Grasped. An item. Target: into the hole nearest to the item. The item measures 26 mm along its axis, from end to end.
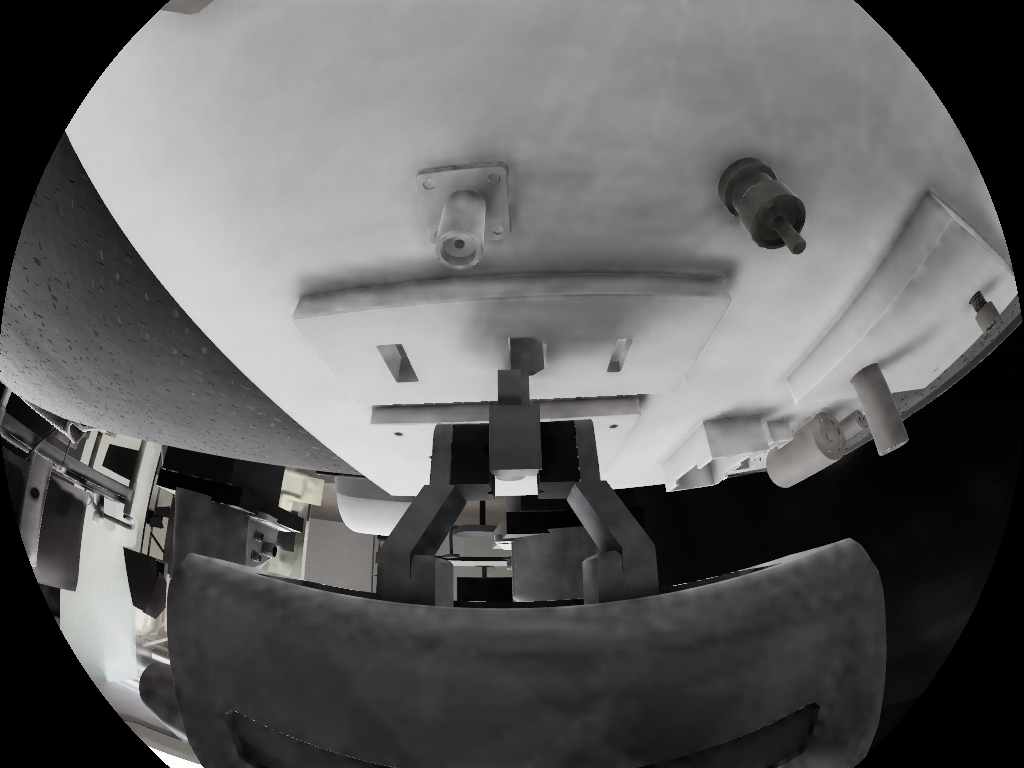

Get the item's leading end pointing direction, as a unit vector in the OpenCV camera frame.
[-0.02, -0.94, 0.33]

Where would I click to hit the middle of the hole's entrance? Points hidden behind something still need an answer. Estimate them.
[527, 358]

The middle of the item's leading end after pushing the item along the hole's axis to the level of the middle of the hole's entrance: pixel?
[512, 365]

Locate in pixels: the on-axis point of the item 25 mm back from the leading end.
[515, 470]

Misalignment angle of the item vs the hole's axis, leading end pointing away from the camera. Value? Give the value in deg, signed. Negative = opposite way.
-12

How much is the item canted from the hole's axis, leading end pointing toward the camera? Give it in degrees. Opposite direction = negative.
12

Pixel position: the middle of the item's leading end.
[513, 380]

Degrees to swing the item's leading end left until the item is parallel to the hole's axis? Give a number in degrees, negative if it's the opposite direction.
1

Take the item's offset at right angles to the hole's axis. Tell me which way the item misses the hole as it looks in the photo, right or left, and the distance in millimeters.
Left, 4 millimeters

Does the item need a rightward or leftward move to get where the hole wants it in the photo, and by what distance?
Rightward, 4 mm

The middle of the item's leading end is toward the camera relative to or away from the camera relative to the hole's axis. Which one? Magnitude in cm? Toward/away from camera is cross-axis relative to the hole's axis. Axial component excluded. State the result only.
Away, 0.3 cm

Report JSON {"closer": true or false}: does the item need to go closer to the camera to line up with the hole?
{"closer": true}

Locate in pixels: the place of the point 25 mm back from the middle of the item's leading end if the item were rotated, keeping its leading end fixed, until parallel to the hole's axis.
[515, 466]
